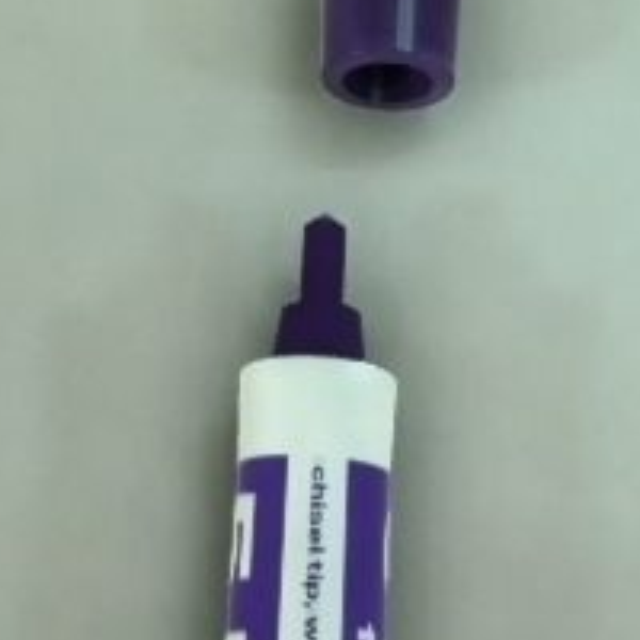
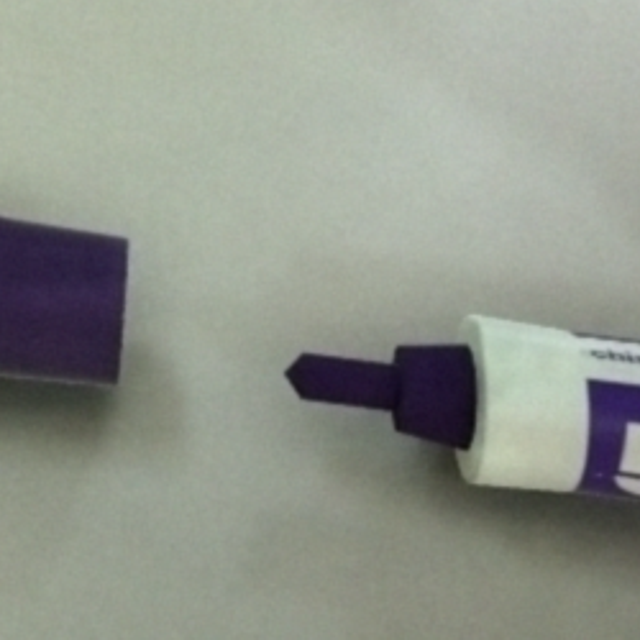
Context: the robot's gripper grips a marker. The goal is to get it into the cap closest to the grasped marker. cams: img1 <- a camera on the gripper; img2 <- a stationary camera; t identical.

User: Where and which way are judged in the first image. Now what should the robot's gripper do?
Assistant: Shift the marker 6.5 mm right. Then slide it straight in.
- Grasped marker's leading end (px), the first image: [325, 211]
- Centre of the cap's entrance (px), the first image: [387, 83]
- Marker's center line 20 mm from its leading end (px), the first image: [317, 384]
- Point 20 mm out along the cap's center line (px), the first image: [381, 239]
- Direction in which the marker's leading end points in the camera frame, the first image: [0.07, -0.87, 0.49]
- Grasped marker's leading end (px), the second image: [282, 373]
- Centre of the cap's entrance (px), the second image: [124, 311]
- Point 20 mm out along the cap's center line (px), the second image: [304, 335]
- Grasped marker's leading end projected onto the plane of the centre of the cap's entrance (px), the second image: [121, 351]
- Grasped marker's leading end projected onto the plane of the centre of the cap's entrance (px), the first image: [333, 78]
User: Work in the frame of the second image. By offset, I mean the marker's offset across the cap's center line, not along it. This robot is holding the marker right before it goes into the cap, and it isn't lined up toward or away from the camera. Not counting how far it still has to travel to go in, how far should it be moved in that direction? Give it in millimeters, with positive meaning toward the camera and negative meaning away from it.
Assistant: -5.0 mm
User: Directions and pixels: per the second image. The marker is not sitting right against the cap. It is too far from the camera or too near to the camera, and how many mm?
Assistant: Too near to the camera, by 5.0 mm.
